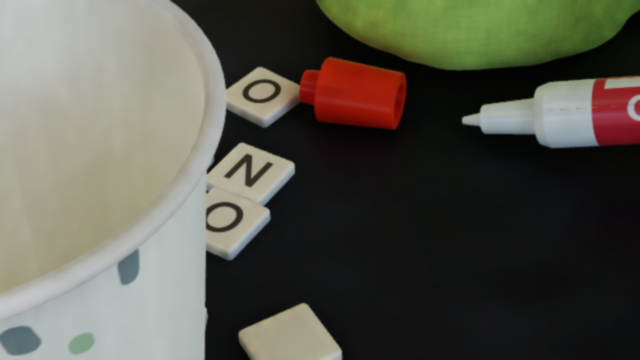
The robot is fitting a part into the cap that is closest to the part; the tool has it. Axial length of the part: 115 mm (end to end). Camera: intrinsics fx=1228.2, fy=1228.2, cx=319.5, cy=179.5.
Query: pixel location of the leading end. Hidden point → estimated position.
(462, 120)
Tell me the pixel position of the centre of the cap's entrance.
(399, 101)
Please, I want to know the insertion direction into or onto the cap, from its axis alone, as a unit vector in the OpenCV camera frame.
[-0.95, -0.17, 0.25]
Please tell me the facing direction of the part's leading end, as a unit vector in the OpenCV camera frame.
[-0.90, 0.04, 0.43]
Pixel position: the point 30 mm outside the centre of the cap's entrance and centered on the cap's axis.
(505, 118)
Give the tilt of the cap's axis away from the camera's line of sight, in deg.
78.3°
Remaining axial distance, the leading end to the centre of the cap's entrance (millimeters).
18.2 mm
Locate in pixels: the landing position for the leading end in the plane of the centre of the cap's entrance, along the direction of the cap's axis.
(399, 110)
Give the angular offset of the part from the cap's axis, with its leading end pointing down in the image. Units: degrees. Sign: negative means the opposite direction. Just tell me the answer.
12.2
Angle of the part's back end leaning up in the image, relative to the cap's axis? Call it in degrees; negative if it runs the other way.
12.2
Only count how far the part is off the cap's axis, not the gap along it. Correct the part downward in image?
No
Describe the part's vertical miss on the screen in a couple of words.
Too far down
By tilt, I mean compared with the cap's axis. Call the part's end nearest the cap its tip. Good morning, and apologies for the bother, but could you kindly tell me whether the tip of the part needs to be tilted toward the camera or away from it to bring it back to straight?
Toward
